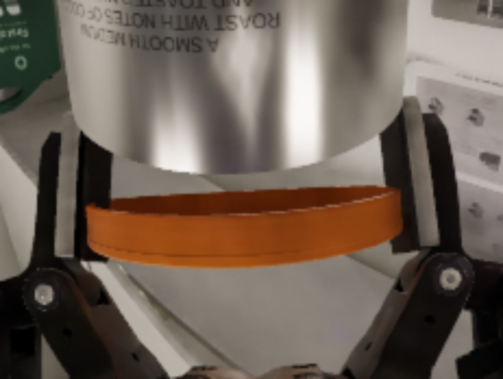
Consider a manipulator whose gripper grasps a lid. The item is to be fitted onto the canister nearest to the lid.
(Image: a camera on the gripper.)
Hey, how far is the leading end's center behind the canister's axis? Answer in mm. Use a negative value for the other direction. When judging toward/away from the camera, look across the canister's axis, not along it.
0.7

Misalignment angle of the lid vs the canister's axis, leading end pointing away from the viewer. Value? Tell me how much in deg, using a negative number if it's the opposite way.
31.0

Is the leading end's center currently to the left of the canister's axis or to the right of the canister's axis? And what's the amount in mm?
Right, 0.2 mm

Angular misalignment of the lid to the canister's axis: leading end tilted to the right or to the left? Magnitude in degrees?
Left, 0.3°
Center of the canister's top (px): (236, 86)
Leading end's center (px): (243, 199)
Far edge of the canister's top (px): (234, 36)
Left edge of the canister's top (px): (77, 89)
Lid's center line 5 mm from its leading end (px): (244, 219)
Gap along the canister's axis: 31.1 mm
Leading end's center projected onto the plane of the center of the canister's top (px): (237, 84)
